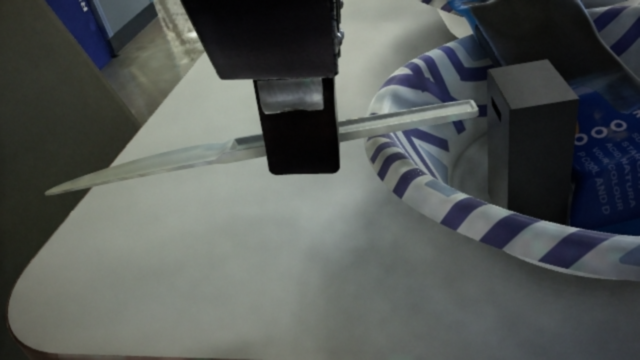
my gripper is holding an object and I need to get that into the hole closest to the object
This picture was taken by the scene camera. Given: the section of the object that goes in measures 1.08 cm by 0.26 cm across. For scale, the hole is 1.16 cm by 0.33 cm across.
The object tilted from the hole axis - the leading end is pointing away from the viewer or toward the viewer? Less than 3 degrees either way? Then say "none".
none
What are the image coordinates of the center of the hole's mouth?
(496, 109)
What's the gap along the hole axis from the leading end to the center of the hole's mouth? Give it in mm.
5.9 mm
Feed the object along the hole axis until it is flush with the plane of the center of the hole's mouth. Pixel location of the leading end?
(496, 104)
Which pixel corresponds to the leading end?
(476, 107)
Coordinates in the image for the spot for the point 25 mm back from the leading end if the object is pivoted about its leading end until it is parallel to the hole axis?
(392, 121)
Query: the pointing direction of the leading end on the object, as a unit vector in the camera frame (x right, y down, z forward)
[0.97, -0.17, -0.15]
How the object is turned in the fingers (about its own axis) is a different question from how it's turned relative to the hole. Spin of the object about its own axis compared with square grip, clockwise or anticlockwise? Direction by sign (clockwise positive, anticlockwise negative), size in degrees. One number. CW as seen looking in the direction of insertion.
-9
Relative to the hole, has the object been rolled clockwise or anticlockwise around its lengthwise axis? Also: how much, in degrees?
9 degrees anticlockwise
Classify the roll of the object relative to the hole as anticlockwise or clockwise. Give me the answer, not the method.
anticlockwise
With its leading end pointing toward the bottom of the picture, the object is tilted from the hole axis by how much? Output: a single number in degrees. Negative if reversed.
-1
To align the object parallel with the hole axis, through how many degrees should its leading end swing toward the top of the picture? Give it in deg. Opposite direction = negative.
-1
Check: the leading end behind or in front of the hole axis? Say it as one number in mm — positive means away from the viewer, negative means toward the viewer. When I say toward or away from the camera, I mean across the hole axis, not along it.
-0.7
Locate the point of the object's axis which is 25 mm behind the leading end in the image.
(393, 123)
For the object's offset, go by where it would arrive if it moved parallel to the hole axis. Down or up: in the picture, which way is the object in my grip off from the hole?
up
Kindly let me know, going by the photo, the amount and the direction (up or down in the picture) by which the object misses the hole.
Up, 1.4 mm
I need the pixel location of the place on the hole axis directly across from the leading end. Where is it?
(476, 112)
